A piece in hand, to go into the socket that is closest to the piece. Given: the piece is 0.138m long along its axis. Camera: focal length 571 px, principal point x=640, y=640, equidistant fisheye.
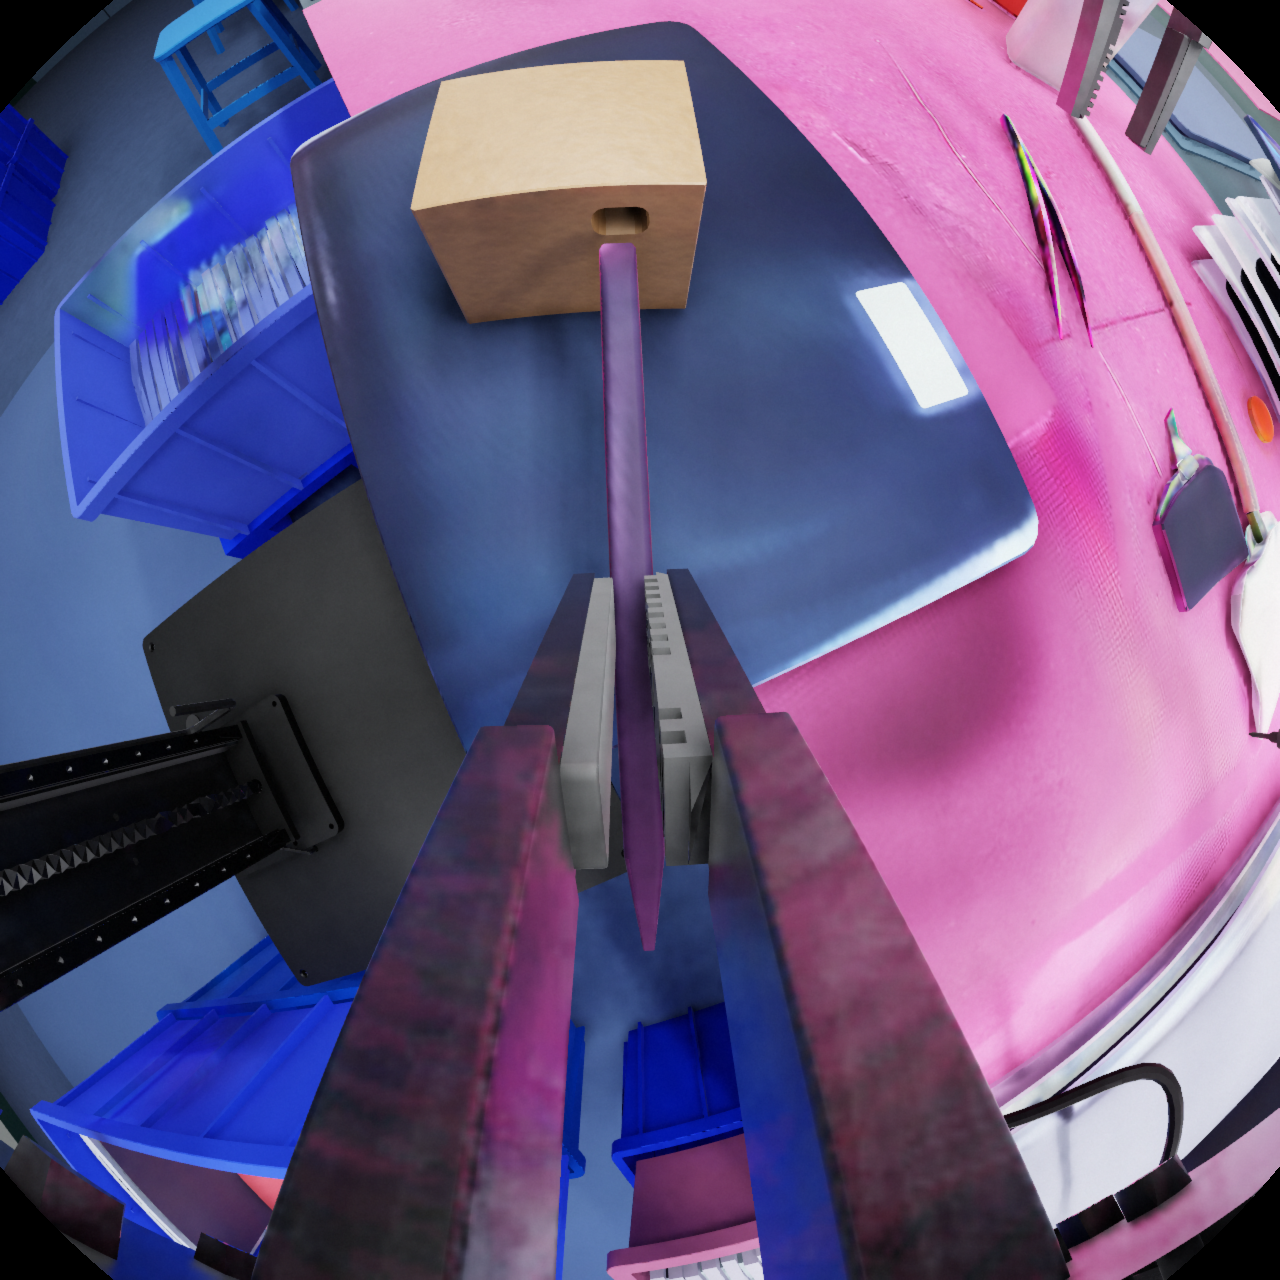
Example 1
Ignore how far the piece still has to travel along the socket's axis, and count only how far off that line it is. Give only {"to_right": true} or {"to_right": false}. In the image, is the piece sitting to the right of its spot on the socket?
{"to_right": false}
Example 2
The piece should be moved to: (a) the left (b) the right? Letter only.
b
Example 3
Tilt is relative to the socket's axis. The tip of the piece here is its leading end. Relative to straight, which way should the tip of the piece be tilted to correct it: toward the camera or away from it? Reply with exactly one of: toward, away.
away
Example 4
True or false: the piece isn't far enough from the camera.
True
